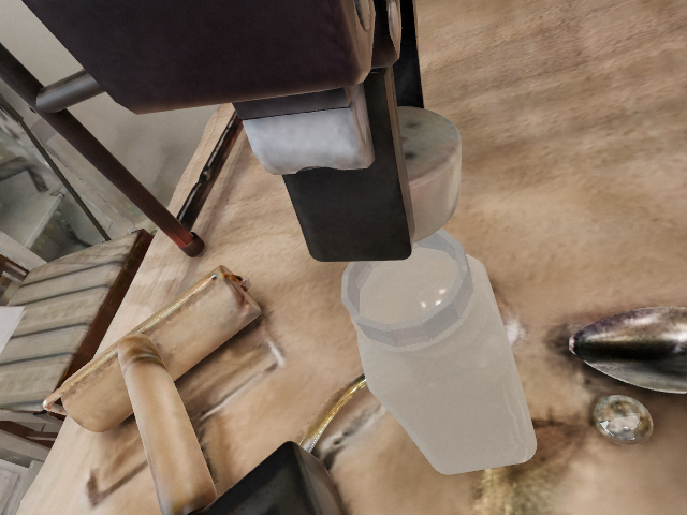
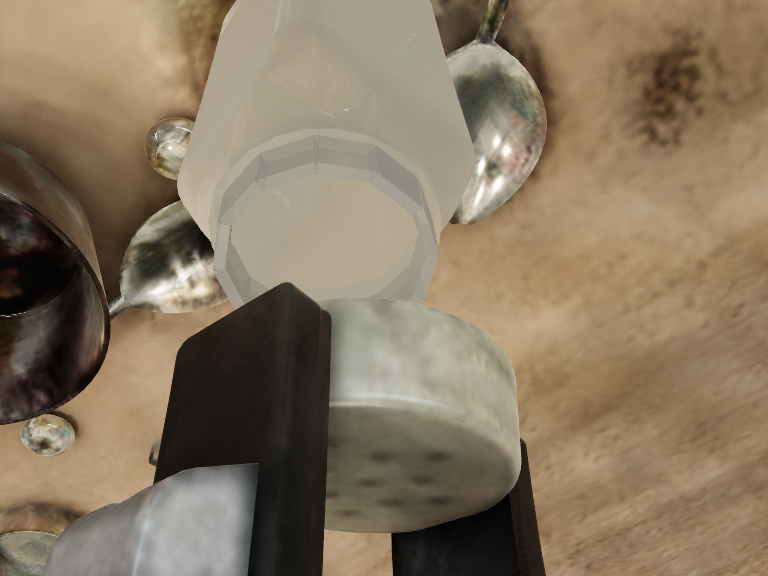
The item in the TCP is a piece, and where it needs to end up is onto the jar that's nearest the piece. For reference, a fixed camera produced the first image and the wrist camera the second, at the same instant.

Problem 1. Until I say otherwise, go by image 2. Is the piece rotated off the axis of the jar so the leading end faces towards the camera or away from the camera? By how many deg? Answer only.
Towards, 15°
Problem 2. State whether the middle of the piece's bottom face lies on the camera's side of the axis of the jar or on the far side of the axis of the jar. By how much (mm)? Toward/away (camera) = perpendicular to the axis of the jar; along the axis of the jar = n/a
Far side, 6.8 mm
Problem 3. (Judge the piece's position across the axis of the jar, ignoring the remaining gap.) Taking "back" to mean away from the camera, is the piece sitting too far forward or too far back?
too far back
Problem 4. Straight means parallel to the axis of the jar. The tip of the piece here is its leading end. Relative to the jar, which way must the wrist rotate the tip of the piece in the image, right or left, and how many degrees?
Left, 5 degrees
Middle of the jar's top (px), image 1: (399, 272)
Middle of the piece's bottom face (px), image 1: (377, 199)
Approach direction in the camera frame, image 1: [0.40, 0.61, 0.68]
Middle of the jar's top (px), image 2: (326, 262)
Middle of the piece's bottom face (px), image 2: (371, 377)
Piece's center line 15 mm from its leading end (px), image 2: (366, 474)
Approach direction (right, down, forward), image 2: [-0.05, -0.61, 0.79]
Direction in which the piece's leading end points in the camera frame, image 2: [0.04, -0.79, 0.61]
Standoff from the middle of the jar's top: 19.0 mm
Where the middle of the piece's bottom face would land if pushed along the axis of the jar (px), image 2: (366, 295)
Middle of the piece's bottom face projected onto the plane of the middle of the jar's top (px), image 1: (401, 246)
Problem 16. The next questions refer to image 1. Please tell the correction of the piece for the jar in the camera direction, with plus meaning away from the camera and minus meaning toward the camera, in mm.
-8.5 mm
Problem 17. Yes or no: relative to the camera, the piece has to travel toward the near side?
Yes
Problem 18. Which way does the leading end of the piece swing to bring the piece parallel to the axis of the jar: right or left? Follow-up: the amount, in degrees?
Right, 16°
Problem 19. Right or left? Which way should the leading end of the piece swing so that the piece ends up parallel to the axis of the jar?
Right
